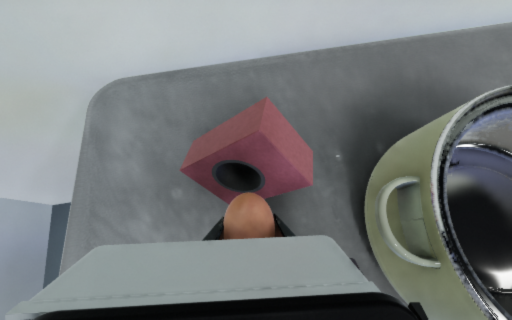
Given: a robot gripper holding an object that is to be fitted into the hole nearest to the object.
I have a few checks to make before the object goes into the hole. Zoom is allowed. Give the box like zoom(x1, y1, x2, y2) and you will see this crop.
zoom(160, 160, 310, 310)
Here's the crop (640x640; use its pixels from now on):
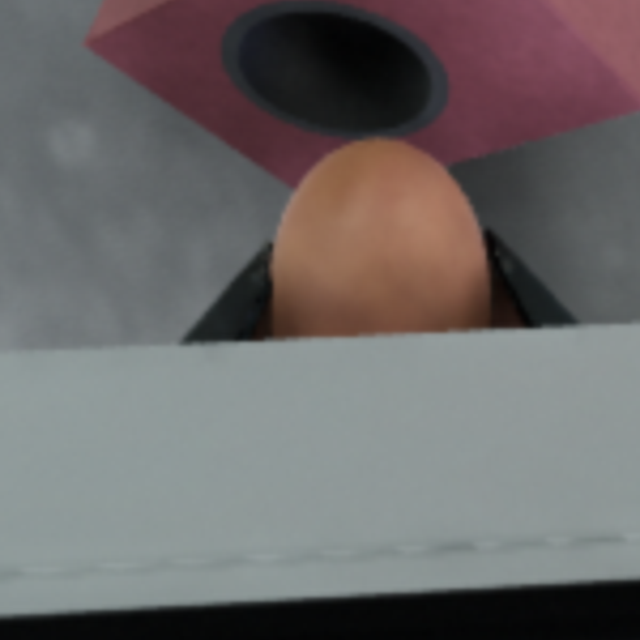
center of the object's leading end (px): (375, 143)
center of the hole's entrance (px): (334, 75)
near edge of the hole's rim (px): (346, 16)
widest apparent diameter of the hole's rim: 199 px
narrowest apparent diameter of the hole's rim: 112 px
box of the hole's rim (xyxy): [237, 11, 432, 131]
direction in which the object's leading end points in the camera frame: [-0.05, -0.89, 0.46]
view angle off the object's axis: 71°
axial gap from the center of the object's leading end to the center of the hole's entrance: 16.5 mm
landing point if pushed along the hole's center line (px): (389, 78)

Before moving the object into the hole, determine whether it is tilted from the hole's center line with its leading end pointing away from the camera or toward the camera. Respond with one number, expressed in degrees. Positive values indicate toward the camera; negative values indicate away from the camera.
11

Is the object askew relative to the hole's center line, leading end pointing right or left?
left

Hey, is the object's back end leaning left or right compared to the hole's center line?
right

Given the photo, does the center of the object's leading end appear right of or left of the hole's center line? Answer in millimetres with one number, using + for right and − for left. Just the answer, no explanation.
11.9

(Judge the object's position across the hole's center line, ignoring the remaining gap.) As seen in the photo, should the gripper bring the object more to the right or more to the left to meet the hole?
It should bring it more to the left.
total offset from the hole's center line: 12.5 mm
